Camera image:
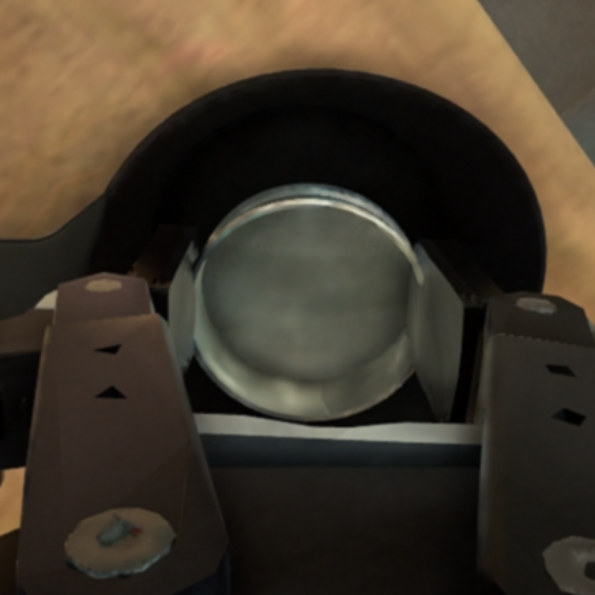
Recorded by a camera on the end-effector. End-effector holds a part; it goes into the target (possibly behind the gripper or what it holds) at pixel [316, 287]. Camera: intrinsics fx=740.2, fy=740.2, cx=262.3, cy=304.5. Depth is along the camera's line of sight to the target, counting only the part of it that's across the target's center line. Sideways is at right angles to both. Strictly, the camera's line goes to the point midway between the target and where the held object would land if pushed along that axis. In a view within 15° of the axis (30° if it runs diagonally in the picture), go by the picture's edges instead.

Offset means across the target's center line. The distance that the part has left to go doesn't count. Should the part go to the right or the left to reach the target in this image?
The right
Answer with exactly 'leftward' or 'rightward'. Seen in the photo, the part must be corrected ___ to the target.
rightward
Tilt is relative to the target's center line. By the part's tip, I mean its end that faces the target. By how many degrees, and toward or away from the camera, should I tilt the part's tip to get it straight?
4.3 degrees, away from the camera.
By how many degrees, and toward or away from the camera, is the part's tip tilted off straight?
4.3 degrees, toward the camera.
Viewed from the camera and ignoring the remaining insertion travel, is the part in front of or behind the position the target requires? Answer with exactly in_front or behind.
in_front
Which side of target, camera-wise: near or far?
Near.
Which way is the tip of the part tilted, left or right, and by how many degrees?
Right, 10.2 degrees
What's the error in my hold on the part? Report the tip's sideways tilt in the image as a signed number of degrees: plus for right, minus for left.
10.2°
